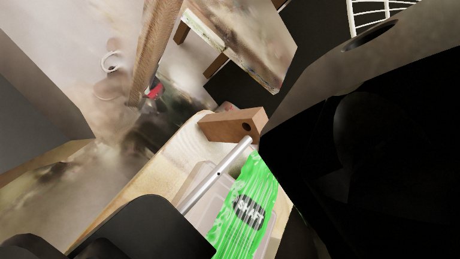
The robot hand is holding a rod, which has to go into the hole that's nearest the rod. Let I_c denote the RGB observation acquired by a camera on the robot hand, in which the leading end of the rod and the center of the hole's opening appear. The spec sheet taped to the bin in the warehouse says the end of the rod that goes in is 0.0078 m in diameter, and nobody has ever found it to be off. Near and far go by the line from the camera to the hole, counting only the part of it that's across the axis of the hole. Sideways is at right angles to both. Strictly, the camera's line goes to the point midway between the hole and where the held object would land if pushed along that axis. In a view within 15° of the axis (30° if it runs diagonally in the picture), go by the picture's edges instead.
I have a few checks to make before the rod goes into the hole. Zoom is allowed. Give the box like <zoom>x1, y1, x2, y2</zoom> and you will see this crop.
<zoom>220, 80, 320, 180</zoom>
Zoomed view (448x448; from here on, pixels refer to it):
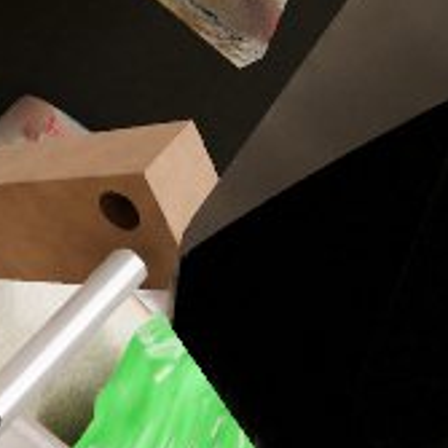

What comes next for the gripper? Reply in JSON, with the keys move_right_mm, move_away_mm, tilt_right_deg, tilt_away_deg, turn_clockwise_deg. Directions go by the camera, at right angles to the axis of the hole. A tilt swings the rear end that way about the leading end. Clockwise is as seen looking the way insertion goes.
{"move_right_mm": -8.1, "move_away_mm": -2.9, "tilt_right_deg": 2, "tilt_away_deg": -7, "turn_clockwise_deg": 0}
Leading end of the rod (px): (133, 261)
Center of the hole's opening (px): (119, 211)
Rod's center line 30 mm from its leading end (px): (27, 373)
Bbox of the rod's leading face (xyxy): [117, 245, 149, 276]
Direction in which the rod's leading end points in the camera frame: [0.65, -0.62, 0.43]
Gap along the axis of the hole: 4.4 mm
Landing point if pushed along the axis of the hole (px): (145, 246)
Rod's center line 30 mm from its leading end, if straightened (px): (38, 373)
